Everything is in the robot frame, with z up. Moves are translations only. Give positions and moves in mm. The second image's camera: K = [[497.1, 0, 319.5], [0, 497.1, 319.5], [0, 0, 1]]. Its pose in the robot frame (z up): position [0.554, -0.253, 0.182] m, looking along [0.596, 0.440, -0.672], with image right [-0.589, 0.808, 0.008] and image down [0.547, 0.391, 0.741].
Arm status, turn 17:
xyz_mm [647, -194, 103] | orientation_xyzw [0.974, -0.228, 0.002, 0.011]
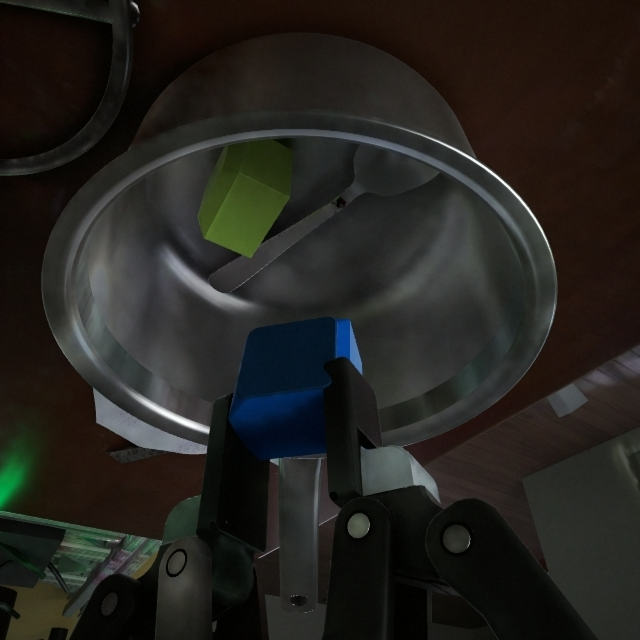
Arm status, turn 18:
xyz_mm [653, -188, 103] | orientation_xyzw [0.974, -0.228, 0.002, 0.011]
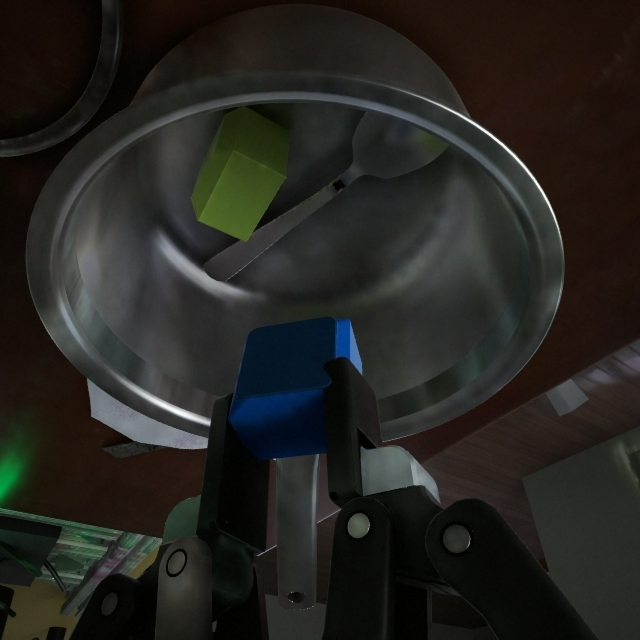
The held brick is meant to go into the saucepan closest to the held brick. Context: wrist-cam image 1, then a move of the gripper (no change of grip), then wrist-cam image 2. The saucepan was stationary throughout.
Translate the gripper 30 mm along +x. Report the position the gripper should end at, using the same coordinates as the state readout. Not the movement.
[683, -188, 103]
